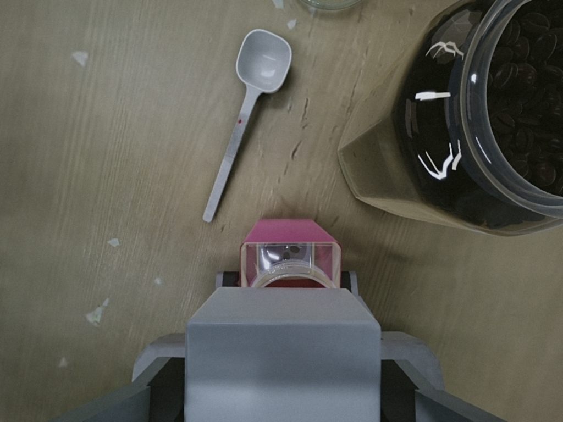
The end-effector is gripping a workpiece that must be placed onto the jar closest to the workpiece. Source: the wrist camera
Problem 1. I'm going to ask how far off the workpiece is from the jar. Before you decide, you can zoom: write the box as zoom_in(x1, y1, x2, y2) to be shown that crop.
zoom_in(160, 152, 430, 422)
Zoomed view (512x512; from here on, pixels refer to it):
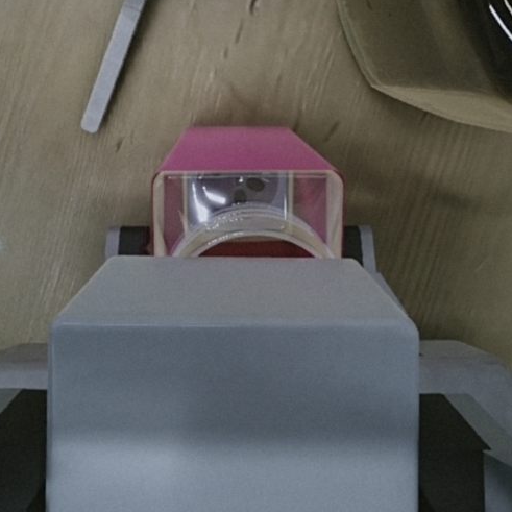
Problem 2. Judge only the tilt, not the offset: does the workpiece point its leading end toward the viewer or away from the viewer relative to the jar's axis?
away
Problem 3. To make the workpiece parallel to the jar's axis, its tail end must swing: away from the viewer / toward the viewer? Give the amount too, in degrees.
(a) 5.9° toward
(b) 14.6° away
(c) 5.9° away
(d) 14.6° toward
c
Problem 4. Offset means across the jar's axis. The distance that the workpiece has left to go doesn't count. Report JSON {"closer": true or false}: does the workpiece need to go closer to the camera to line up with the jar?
{"closer": true}
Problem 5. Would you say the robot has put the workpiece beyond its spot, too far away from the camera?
Yes
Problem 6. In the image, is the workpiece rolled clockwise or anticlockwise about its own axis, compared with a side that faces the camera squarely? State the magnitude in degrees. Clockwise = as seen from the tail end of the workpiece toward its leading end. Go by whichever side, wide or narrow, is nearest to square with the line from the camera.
0.7° clockwise
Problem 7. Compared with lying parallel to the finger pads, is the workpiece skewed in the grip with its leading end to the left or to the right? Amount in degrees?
0.1° left
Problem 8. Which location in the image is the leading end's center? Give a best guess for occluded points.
(231, 384)
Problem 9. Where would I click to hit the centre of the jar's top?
(255, 324)
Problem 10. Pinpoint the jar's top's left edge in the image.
(157, 331)
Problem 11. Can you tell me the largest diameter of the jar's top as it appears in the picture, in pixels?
194
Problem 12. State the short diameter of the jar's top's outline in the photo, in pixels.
185
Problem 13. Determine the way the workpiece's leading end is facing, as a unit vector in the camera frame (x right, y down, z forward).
[0.00, 0.01, 1.00]
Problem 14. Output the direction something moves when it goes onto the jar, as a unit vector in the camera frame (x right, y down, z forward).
[-0.01, -0.09, 1.00]
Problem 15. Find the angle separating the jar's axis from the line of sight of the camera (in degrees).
31.8
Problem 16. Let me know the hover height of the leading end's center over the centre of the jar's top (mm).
3.4
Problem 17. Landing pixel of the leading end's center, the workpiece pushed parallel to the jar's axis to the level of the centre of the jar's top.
(231, 373)
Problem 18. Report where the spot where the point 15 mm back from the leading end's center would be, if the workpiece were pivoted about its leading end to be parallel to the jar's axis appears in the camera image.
(233, 444)
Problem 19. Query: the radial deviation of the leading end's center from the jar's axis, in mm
12.7
